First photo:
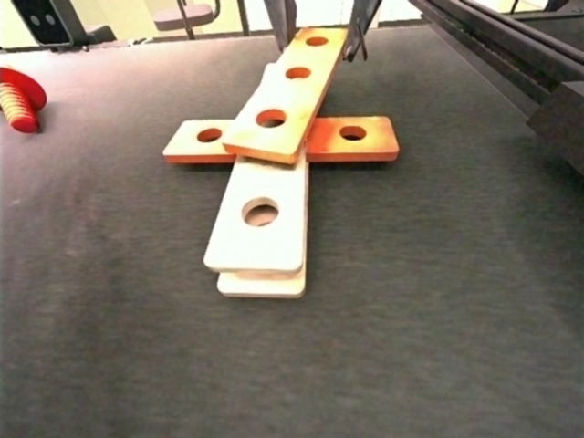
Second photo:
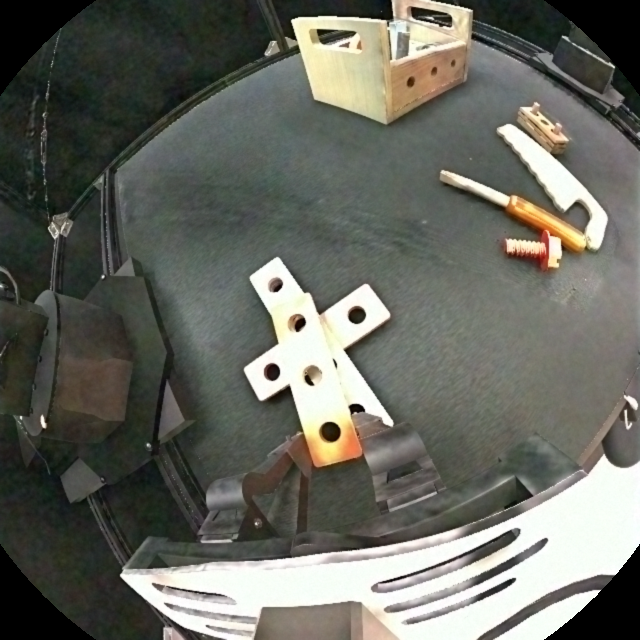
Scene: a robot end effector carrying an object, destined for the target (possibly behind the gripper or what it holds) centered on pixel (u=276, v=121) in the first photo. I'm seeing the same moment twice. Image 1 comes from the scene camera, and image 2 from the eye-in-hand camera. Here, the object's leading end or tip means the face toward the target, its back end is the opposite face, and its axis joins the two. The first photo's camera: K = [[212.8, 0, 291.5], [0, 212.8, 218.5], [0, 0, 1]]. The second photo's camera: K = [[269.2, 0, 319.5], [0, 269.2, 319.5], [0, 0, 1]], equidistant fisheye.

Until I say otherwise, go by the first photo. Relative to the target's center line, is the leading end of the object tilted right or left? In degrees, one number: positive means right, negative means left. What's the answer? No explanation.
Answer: 1

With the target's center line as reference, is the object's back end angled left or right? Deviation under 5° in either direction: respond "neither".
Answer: neither

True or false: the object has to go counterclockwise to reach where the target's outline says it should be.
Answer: True.

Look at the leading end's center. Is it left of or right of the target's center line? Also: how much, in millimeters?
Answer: 12.4 mm right

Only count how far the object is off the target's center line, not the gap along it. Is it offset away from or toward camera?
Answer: Away

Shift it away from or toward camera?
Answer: Toward

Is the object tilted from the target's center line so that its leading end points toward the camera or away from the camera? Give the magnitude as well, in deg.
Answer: 4° away

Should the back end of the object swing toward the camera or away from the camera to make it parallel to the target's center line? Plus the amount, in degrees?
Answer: 4° away
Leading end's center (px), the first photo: [299, 84]
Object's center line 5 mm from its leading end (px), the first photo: [298, 72]
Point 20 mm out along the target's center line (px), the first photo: [270, 73]
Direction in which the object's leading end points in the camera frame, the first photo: [0.08, 0.52, 0.85]
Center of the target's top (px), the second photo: [313, 344]
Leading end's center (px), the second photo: [313, 377]
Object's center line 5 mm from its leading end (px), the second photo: [311, 376]
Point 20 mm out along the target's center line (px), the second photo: [305, 338]
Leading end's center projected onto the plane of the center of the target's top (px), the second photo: [316, 377]
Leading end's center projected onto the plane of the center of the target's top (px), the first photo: [300, 100]

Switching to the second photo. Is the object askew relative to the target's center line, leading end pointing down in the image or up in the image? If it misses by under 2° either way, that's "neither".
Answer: Down

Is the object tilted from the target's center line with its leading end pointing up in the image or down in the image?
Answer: Down

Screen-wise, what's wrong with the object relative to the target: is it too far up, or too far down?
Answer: It's too far down on the screen.

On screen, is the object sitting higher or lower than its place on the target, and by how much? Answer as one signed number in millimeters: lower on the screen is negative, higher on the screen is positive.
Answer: -22.4 mm
